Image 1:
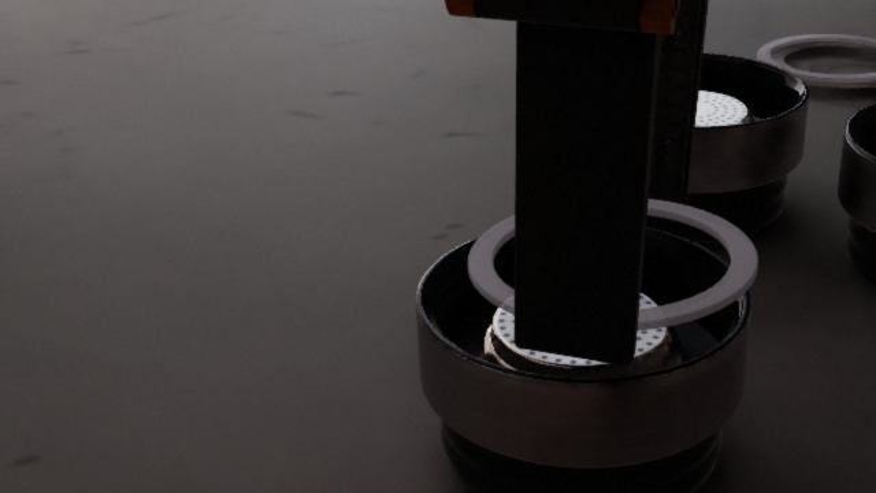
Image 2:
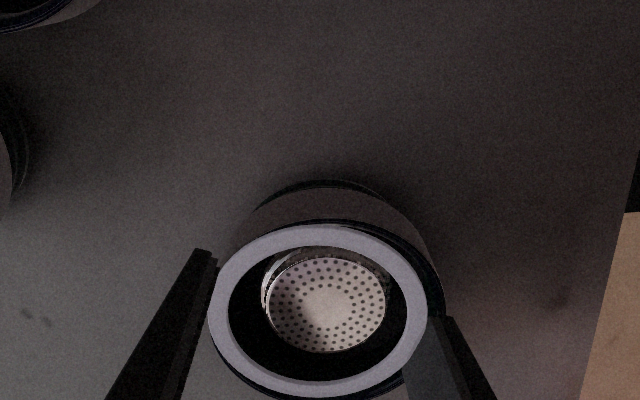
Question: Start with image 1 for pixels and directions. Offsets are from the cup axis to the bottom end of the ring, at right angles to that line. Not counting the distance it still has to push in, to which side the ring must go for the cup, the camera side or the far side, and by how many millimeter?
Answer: To the camera side, 4 mm.
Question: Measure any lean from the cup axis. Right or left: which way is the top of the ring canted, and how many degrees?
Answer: Left, 2 degrees
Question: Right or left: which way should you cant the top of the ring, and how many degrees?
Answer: Right, 2 degrees
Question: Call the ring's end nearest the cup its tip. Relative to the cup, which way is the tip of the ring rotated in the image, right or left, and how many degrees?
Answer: Right, 2 degrees
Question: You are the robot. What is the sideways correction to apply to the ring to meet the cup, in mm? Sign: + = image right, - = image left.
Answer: -6 mm
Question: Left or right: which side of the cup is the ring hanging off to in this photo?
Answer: right
